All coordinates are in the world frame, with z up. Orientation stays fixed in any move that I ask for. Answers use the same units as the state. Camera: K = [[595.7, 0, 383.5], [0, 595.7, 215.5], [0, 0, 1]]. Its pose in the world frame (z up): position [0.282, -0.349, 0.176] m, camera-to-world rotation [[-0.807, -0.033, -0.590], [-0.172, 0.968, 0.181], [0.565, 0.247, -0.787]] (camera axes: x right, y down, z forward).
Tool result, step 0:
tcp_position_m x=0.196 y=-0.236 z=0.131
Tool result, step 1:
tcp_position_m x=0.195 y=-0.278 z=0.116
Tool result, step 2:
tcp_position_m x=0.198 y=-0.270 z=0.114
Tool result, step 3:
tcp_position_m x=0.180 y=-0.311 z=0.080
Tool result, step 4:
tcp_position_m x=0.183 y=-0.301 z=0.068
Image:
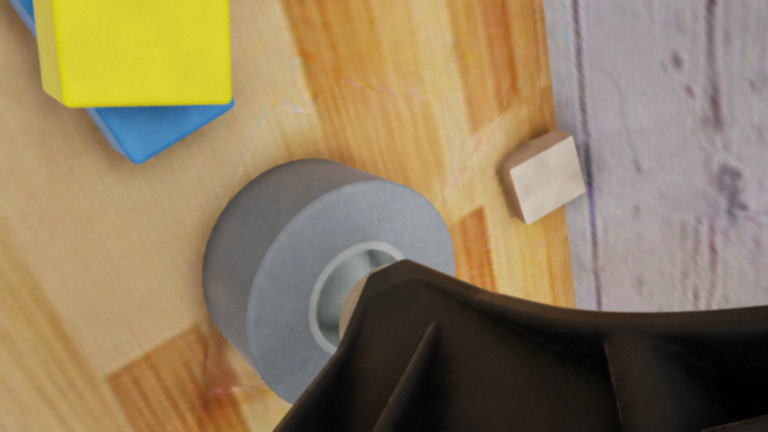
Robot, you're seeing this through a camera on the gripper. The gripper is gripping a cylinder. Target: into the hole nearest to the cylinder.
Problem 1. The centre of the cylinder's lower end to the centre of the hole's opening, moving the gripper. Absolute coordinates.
x=0.178 y=-0.298 z=0.047
